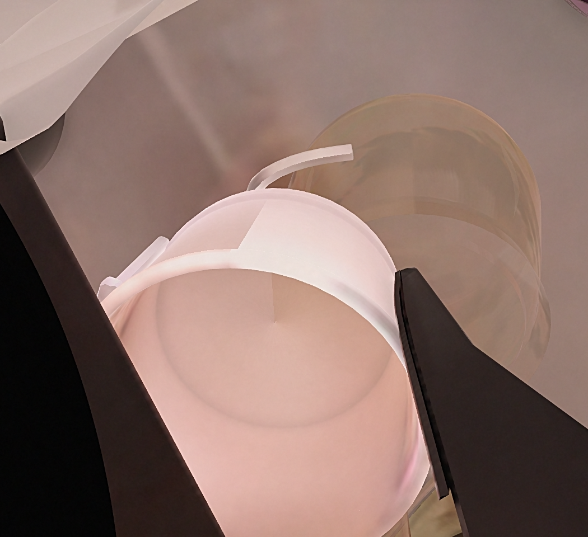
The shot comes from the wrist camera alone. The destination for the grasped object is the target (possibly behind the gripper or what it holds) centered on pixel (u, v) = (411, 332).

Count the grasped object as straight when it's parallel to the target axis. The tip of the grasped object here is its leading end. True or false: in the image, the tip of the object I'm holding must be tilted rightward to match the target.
True
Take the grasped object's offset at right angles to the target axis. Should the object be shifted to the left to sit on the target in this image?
No
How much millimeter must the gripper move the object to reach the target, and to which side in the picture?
35.7 mm to the right
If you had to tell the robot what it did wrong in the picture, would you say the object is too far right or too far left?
I'd say it's too far left.
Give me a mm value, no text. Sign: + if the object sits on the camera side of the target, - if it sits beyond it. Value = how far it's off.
9.9
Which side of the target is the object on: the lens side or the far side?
the lens side
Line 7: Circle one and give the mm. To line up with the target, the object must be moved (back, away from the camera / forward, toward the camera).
Back, away from the camera, 9.9 mm
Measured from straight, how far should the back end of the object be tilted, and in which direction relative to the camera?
10°, away from the camera
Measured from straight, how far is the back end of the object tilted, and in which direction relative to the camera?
10°, toward the camera
